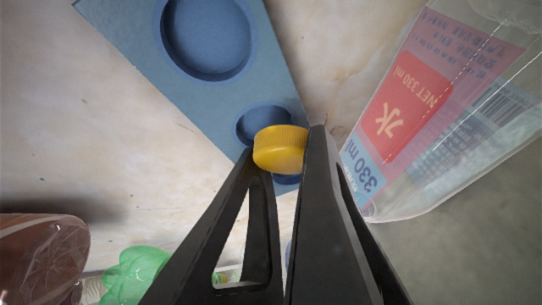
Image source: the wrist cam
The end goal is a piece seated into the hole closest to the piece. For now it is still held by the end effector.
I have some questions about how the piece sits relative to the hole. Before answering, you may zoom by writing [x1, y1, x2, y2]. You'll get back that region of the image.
[220, 30, 380, 190]
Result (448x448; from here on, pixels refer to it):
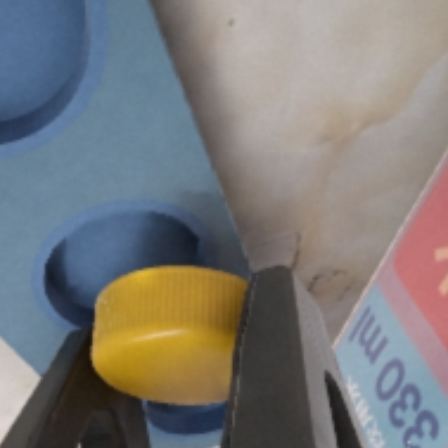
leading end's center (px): (183, 314)
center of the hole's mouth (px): (126, 278)
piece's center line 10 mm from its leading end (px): (180, 368)
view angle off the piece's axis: 61°
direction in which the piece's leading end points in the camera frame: [0.08, -0.89, 0.44]
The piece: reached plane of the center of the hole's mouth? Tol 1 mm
no
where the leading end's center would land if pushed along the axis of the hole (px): (164, 254)
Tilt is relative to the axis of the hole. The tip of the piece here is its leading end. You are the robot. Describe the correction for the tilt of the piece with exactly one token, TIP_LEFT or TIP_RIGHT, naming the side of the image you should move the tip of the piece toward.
TIP_LEFT
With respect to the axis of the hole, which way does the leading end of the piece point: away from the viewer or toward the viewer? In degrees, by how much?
toward, 12°
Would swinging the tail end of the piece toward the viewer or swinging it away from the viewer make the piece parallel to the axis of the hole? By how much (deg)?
toward, 12°
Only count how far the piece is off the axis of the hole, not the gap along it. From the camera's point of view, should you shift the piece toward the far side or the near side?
The far side
